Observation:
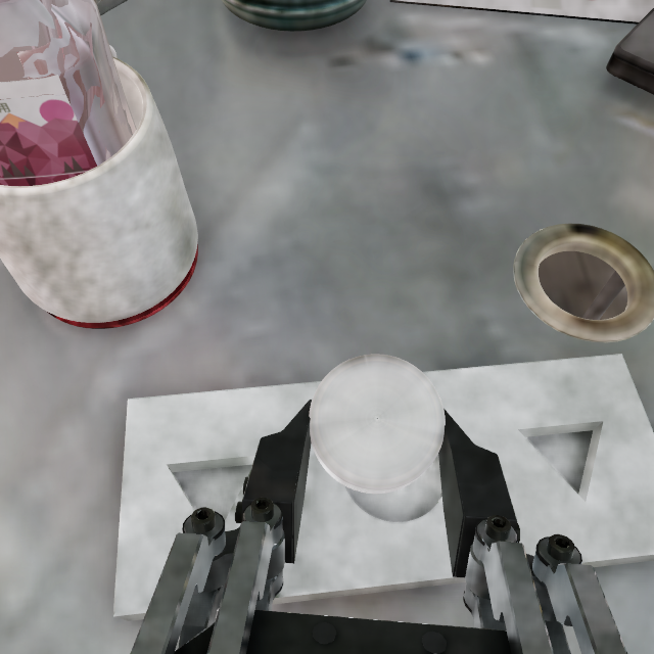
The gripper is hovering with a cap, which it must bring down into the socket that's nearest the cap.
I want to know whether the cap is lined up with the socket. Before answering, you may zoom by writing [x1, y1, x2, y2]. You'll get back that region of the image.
[230, 290, 550, 610]
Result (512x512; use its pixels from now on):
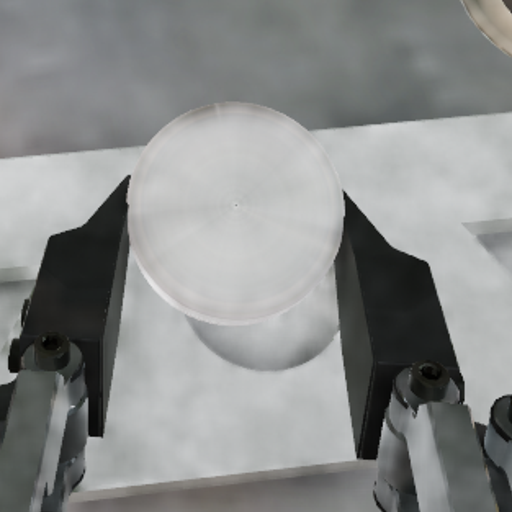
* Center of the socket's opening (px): (263, 283)
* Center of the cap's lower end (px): (231, 218)
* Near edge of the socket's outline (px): (239, 366)
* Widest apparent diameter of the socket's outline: 174 px
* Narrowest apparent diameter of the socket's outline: 163 px
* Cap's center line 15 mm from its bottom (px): (234, 208)
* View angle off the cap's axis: 8°
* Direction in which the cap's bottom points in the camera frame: [0.03, 0.30, 0.95]
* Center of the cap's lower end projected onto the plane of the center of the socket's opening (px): (214, 293)
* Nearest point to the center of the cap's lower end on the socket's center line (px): (291, 207)
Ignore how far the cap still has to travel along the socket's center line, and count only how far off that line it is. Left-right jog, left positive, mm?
-11.2 mm
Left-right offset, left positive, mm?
11.2 mm
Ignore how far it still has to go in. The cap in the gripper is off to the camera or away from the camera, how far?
To the camera, 6.4 mm.
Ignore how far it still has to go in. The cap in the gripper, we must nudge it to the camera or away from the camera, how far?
Away from the camera, 6.4 mm.
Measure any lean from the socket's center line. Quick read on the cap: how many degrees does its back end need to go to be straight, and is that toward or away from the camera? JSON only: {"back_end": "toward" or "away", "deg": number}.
{"back_end": "away", "deg": 13}
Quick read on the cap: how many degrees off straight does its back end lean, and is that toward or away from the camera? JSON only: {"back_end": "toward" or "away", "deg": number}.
{"back_end": "toward", "deg": 13}
